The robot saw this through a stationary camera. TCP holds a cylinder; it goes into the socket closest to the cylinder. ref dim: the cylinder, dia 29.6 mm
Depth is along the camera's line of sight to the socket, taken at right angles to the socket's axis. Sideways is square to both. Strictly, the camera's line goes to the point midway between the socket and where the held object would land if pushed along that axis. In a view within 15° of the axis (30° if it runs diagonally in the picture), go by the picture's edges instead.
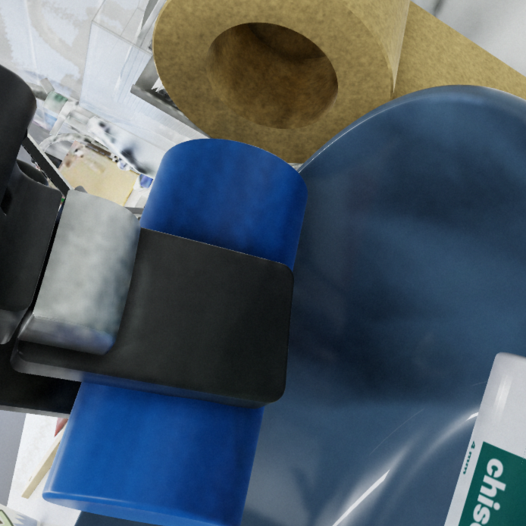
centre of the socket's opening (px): [271, 79]
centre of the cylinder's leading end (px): [235, 180]
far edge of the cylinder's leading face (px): [222, 211]
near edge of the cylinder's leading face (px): [251, 143]
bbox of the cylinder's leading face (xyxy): [161, 136, 308, 217]
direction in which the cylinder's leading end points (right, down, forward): [0.13, -0.83, 0.55]
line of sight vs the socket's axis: 42°
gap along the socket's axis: 31.9 mm
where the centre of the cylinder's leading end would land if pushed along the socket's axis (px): [273, 80]
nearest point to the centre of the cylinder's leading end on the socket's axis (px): [233, 179]

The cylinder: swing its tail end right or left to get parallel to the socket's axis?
left

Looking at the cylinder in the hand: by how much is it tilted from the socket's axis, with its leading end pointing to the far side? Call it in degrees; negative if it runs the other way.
-9

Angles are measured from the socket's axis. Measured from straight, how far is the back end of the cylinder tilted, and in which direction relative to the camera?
9°, away from the camera
